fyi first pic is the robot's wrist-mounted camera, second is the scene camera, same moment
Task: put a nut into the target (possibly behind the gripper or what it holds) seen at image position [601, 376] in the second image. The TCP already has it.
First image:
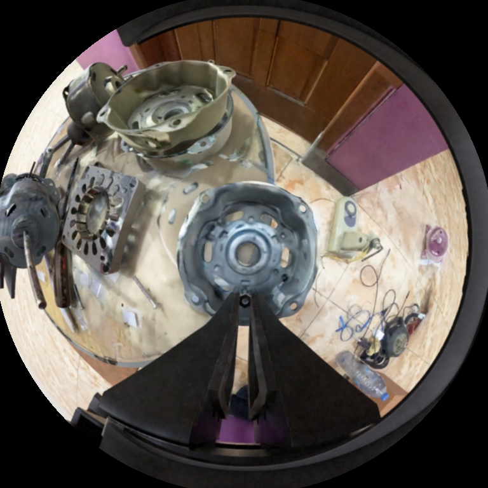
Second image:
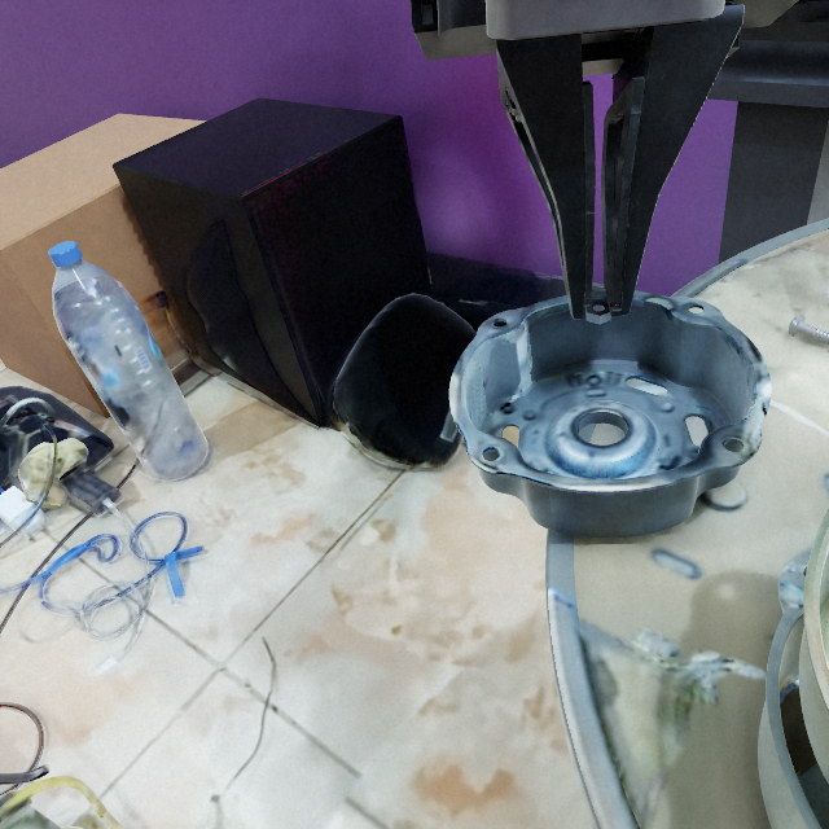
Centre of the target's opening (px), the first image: x=250, y=254
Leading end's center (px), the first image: x=245, y=299
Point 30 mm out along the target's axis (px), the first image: x=256, y=256
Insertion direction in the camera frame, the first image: [-0.05, 0.03, 1.00]
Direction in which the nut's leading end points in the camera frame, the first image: [0.02, 0.03, 1.00]
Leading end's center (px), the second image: x=598, y=316
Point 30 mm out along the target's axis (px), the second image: x=601, y=286
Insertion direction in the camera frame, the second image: [0.17, 0.74, 0.65]
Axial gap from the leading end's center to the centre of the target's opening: 2.4 mm
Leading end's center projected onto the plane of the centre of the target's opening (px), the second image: x=598, y=323
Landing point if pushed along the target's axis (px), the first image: x=244, y=298
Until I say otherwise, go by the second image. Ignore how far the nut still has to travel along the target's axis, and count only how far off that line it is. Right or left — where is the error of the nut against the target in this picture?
Left
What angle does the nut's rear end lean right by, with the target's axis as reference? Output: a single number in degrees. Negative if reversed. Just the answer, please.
4
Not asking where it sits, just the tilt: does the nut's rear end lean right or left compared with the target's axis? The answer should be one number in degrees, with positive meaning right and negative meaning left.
4
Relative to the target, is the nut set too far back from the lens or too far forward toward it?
Too far back from the lens, 26.5 mm.
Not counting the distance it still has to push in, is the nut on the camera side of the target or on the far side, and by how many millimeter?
On the far side, 26.5 mm.
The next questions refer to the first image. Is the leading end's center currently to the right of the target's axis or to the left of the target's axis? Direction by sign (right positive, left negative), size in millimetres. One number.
-3.2
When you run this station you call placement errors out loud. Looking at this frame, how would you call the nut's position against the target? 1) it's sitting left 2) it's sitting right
1
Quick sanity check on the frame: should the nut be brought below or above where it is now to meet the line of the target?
Above
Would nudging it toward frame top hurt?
No
